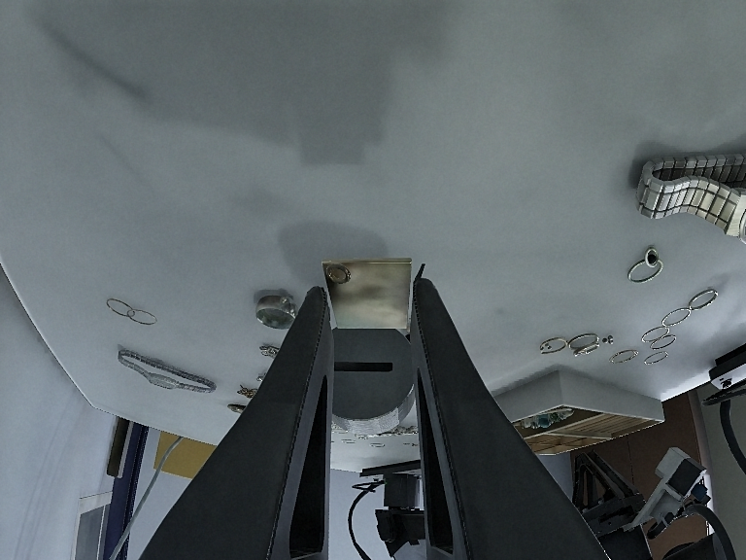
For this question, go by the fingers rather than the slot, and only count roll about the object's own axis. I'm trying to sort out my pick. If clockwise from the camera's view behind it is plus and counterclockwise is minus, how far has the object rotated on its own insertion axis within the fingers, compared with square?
2°
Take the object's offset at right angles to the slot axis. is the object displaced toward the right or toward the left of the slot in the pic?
toward the right
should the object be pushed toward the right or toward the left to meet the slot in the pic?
toward the left
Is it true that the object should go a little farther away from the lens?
Yes
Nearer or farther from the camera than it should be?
nearer
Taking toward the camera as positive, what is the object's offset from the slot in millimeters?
3.4 mm
